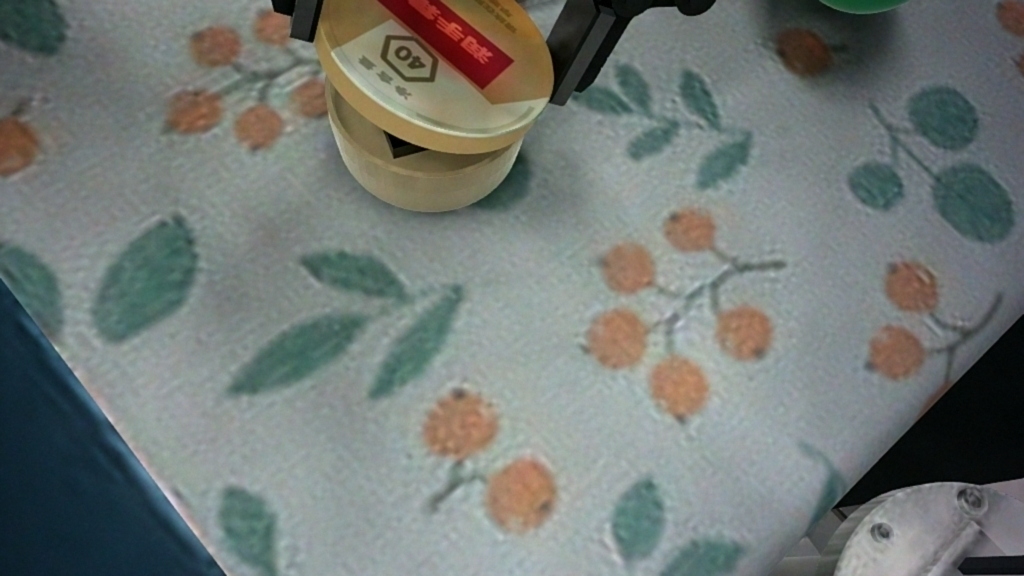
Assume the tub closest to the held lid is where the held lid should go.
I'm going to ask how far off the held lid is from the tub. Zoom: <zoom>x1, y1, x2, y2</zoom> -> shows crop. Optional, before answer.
<zoom>230, 0, 640, 410</zoom>
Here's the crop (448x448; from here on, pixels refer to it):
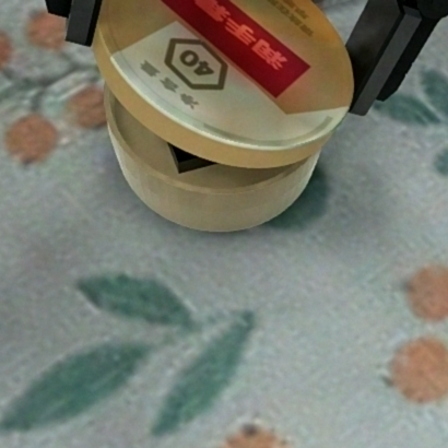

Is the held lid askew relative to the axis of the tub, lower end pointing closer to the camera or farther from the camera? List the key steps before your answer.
Lower end at [222, 64]
10 mm back along its center line: [233, 38]
If it were straight, that would be at [223, 41]
The difference has a component of 4.5 px farther from the camera
At about 2.94 px/mm, that's 4.5 / 2.94 = 1.5 mm
Its back end leans asin(1.5 / 10) = 9° that way, so its lower end points closer to the camera
Answer: closer

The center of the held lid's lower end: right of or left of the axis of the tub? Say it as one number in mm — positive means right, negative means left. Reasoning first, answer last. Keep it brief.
Lower end at [222, 64], tub at [218, 94]
Gap along the axis ≈ 13.2 mm
Pushed straight on, it lands at [221, 93]
Its miss has a component of 2.6 px right
Scale that way ≈ 3.34 px/mm
Offset = 2.6 / 3.34 = 0.8 mm
Answer: +0.8

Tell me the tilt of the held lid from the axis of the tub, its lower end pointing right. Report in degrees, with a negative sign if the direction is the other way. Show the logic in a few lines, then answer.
Lower end at [222, 64]
10 mm back along its center line: [233, 38]
If it were straight, that would be at [223, 41]
The difference has a component of 10.6 px right
At about 3.65 px/mm, that's 10.6 / 3.65 = 2.9 mm
Its back end leans asin(2.9 / 10) = 17° that way, so its lower end points left
Answer: -17

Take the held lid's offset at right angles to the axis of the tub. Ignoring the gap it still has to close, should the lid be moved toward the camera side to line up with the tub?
Yes

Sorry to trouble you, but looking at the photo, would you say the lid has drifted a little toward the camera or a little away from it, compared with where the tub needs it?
away
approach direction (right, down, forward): [-0.12, 0.36, 0.93]
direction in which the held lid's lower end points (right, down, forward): [-0.39, 0.48, 0.79]
